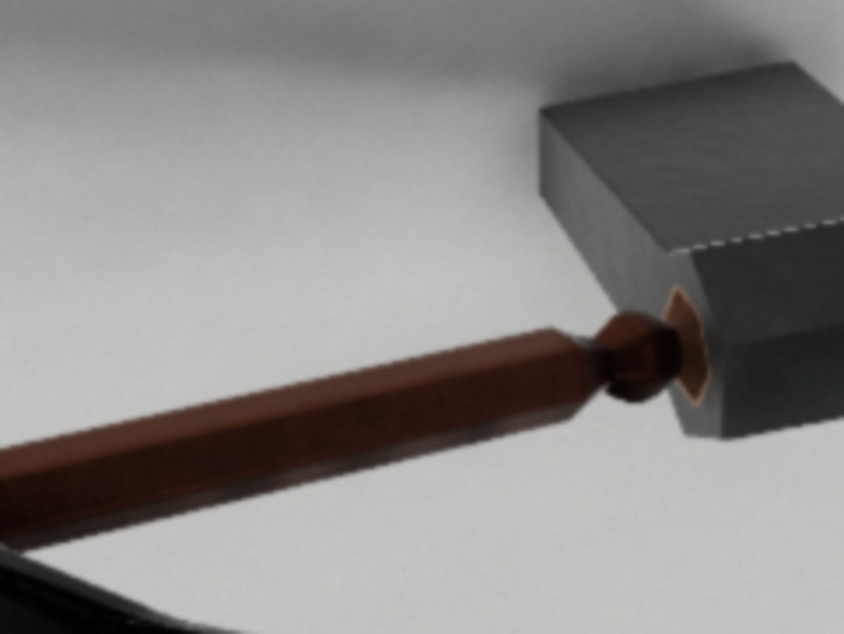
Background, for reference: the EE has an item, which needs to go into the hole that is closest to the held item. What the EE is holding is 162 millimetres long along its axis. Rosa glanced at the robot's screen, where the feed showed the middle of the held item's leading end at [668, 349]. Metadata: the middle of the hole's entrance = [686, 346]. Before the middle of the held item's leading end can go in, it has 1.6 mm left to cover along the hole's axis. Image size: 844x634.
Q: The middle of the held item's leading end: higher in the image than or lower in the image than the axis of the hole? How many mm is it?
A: 0 mm

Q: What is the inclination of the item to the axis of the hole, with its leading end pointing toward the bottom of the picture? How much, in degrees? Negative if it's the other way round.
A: -1

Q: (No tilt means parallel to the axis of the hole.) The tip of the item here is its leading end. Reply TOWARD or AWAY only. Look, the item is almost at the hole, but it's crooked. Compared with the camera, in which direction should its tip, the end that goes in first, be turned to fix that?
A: TOWARD

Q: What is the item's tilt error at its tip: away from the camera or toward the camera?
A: The tip is off by 22° away from the camera.

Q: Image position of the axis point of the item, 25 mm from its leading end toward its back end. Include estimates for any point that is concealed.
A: [450, 398]

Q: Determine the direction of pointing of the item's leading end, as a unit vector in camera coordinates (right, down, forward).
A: [0.89, -0.19, 0.42]

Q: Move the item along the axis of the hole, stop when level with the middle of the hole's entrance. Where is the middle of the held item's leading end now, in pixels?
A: [685, 345]

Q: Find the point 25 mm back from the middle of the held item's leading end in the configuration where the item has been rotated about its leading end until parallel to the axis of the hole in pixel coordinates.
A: [406, 399]
